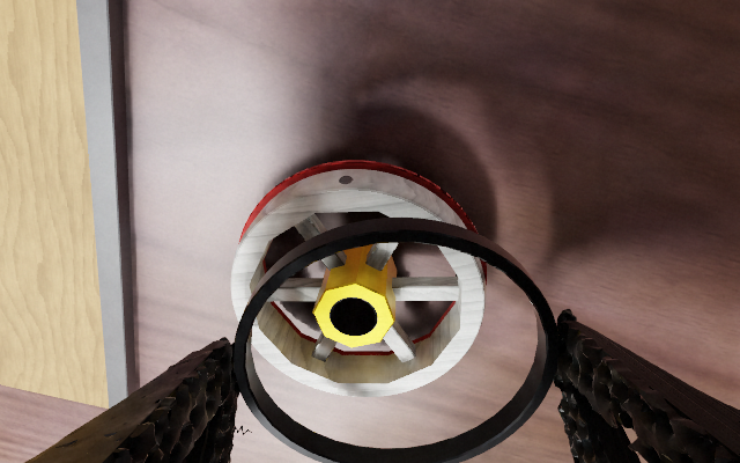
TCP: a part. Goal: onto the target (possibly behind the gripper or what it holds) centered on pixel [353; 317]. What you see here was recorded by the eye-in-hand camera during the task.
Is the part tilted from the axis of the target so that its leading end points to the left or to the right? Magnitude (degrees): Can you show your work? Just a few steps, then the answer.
Leading end at x=394, y=354
10 mm back along its center line: x=397, y=388
If it were straight, that would be at x=393, y=388
The difference has a component of 3.9 px to the right
At about 4.67 px/mm, that's 3.9 / 4.67 = 0.8 mm
Its rear end leans asin(0.8 / 10) = 5° that way, so its leading end points to the left
Answer: 5° left
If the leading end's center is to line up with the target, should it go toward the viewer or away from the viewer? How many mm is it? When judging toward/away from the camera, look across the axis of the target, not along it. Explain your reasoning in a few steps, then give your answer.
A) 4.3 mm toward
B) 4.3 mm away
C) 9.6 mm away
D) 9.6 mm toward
Leading end at x=394, y=354, target at x=353, y=317
Gap along the axis ≈ 6.6 mm
Pushed straight on, it lands at x=394, y=336
Its miss has a component of 13.8 px away from the viewer
Scale that way ≈ 3.18 px/mm
Offset = 13.8 / 3.18 = 4.3 mm
Answer: A
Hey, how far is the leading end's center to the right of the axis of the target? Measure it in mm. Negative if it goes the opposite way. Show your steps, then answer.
Leading end at x=394, y=354, target at x=353, y=317
Gap along the axis ≈ 6.6 mm
Pushed straight on, it lands at x=394, y=336
Its miss has a component of 42.5 px to the right
Scale that way ≈ 4.03 px/mm
Offset = 42.5 / 4.03 = 10.5 mm
Answer: 10.5
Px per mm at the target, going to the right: 4.1
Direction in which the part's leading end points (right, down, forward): [-0.01, -0.46, 0.89]
